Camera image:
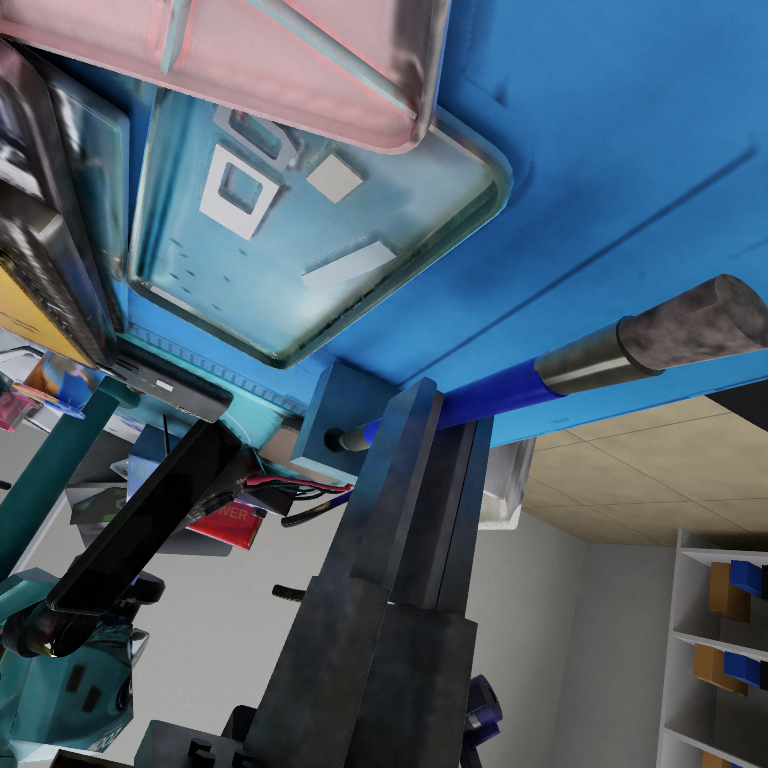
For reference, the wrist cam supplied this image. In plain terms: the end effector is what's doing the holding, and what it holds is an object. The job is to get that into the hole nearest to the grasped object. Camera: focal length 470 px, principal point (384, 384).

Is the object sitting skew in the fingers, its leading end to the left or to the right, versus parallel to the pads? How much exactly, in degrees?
1 deg left

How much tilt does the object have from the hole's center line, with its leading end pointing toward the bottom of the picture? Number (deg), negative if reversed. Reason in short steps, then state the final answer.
Leading end at (348, 442)
50 mm back along its center line: (403, 424)
If it were straight, that would be at (404, 421)
The difference has a component of 2.6 px toward the bottom of the picture
At about 3.22 px/mm, that's 2.6 / 3.22 = 0.8 mm
Its back end leans asin(0.8 / 50) = 1° that way, so its leading end points toward the top of the picture
Answer: -1

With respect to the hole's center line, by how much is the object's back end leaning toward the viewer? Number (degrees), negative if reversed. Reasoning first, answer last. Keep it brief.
If it were straight, the object would be seen about 22° from end-on
It's seen about 21° from end-on
Its back end leans 22 - 21 = 1° toward the viewer, so its leading end points away from the viewer
Answer: 1

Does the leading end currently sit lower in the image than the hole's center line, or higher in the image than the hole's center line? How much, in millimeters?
2.7 mm lower

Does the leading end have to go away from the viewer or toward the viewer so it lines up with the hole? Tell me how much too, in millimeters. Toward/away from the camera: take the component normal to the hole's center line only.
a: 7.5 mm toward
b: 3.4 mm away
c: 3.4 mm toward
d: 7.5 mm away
c

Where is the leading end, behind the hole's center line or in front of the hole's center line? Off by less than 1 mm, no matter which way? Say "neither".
Behind

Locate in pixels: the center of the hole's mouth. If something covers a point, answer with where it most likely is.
(336, 440)

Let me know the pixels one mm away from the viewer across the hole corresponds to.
2.3

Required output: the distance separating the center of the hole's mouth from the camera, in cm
19.4 cm

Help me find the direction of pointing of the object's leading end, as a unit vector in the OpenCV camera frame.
[-0.41, 0.22, 0.88]

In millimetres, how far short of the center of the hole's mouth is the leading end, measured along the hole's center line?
3.2 mm

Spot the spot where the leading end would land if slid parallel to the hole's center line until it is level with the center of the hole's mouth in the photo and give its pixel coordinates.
(345, 443)

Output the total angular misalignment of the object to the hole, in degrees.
1
